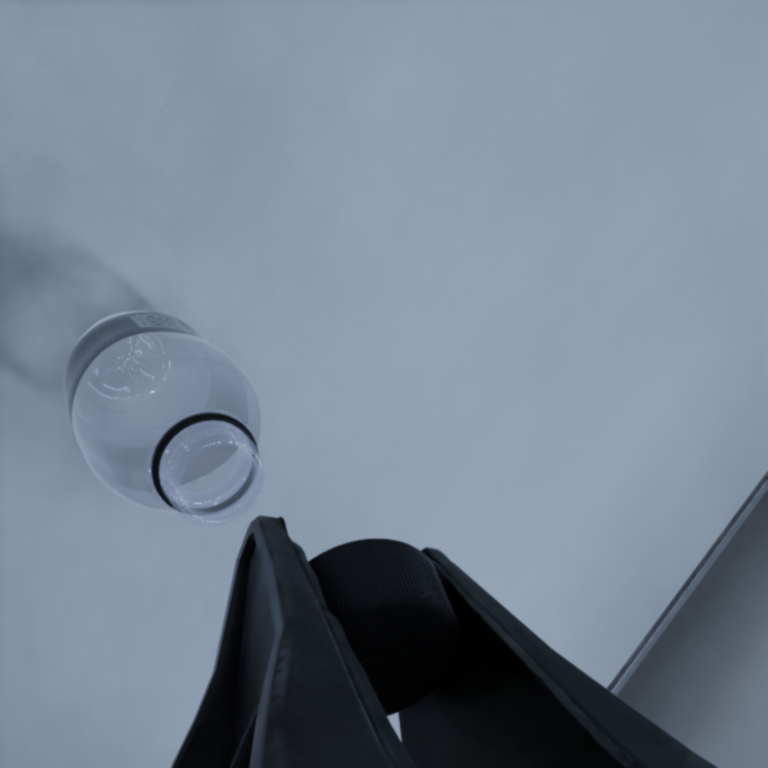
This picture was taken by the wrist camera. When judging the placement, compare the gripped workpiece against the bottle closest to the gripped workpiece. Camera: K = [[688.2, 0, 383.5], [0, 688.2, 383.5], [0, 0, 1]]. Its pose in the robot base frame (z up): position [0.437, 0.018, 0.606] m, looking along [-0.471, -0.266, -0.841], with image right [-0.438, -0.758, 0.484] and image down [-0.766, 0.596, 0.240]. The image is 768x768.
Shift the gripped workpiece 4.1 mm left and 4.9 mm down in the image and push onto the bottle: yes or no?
No. Swing the gripped workpiece's tail end 13 deg right and 13 deg up in the image, pivoting on its leading end. Then make that move, and guide it straight on.
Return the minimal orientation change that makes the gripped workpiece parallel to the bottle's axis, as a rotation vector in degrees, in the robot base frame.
[18, 5, 0]
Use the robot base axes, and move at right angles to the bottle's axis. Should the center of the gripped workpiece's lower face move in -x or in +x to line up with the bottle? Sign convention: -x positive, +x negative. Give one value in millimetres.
2.2
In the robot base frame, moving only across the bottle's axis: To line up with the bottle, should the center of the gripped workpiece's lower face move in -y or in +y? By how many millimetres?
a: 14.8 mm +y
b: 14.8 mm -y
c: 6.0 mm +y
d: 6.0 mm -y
c
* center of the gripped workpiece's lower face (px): [359, 601]
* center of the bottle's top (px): [221, 483]
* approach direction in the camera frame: [-0.48, -0.24, 0.84]
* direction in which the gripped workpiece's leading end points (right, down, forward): [-0.26, -0.48, 0.84]
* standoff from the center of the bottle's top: 74.1 mm
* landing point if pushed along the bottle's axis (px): [235, 463]
